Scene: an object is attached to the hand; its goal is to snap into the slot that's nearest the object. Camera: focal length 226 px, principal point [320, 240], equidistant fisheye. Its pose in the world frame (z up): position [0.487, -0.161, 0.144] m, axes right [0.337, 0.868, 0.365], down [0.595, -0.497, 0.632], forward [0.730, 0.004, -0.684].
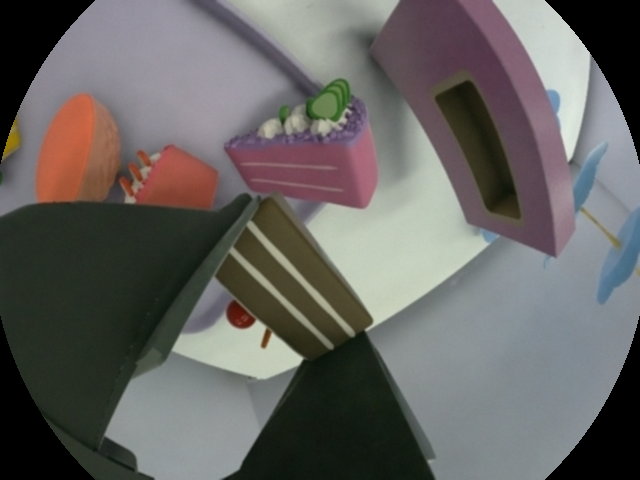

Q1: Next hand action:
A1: Turn the object 3° counterclockwise, as seen from its tail end. Shift the object 3 mm down in the image and 1 mm toward the camera. Then push it straight in.
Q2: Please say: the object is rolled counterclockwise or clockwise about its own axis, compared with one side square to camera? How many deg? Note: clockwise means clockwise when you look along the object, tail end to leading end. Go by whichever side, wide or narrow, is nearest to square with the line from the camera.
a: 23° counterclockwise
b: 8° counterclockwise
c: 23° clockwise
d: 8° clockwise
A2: c
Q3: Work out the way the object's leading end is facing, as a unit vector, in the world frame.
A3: [-0.12, 0.99, -0.03]
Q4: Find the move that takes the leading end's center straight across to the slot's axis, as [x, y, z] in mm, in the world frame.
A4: [0.8, 0.1, 3.5]
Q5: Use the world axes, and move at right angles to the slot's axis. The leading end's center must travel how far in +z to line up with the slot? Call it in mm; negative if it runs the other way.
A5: 3
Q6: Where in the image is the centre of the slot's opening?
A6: [483, 155]
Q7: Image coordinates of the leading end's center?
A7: [328, 257]
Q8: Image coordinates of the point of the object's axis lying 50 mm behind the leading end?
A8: [236, 321]
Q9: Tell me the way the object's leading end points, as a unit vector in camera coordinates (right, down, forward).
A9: [0.81, -0.59, -0.07]
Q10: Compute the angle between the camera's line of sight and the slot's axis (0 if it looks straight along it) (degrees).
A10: 49°
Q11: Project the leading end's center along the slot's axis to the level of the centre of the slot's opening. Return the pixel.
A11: [478, 150]
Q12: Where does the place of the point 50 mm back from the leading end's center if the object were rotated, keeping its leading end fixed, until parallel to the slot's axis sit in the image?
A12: [235, 318]
